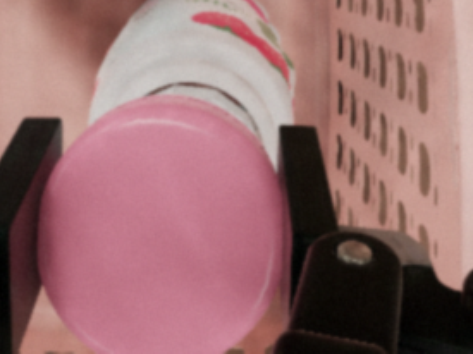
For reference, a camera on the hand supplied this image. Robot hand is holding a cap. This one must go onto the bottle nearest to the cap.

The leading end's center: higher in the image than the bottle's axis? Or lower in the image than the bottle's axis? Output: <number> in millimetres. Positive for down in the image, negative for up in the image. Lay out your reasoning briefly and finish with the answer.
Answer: Leading end at (166,213), bottle at (185,178)
Gap along the axis ≈ 32.2 mm
Pushed straight on, it lands at (176,166)
Its miss has a component of 12.2 px up in the image
Scale that way ≈ 4.93 px/mm
Offset = 12.2 / 4.93 = 2.5 mm
Answer: -2.5
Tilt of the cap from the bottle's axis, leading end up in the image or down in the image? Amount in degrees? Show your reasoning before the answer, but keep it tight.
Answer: Leading end at (166,213)
10 mm back along its center line: (163,227)
If it were straight, that would be at (163,232)
The difference has a component of 4.9 px up in the image
At about 6.42 px/mm, that's 4.9 / 6.42 = 0.8 mm
Its tail end leans asin(0.8 / 10) = 5° that way, so its leading end points down in the image
Answer: down, 5°
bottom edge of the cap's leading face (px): (165,339)
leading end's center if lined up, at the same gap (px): (177,228)
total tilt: 4°
